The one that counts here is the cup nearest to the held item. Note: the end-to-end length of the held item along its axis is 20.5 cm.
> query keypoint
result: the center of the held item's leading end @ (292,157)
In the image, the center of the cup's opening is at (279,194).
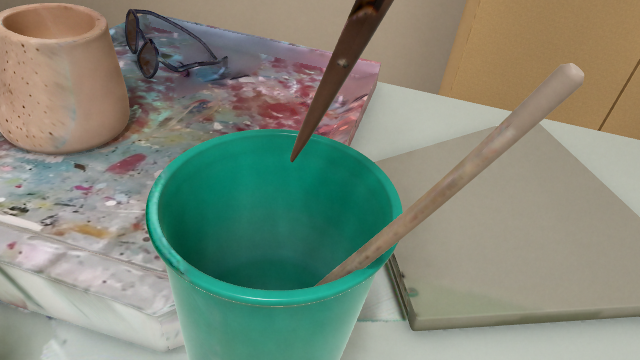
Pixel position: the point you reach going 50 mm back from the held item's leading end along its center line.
(369,10)
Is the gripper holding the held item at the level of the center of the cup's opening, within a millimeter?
no
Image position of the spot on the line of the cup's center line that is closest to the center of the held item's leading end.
(282,151)
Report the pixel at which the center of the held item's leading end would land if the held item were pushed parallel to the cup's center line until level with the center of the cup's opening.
(288,200)
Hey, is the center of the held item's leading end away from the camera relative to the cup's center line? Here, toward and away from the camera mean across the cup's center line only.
no
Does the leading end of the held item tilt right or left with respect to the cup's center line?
left
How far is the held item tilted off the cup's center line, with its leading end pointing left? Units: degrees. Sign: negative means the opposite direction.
18
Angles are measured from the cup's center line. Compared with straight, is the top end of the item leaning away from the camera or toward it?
Toward
